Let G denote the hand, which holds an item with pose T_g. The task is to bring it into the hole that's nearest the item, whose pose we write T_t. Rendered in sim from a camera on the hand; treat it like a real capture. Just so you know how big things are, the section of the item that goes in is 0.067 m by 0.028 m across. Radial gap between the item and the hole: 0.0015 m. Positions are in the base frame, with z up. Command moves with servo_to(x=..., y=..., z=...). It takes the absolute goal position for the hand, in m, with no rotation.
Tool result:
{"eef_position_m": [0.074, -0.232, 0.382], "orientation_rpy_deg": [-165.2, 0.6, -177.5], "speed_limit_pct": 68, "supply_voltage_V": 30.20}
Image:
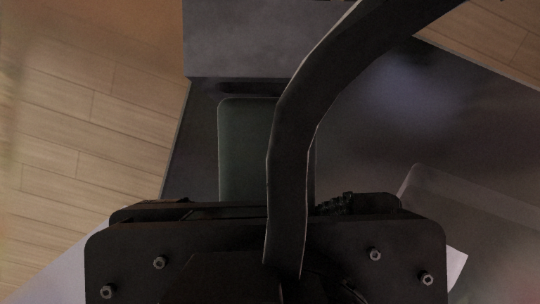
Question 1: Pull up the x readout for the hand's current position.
0.074 m
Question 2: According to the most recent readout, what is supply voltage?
30.20 V
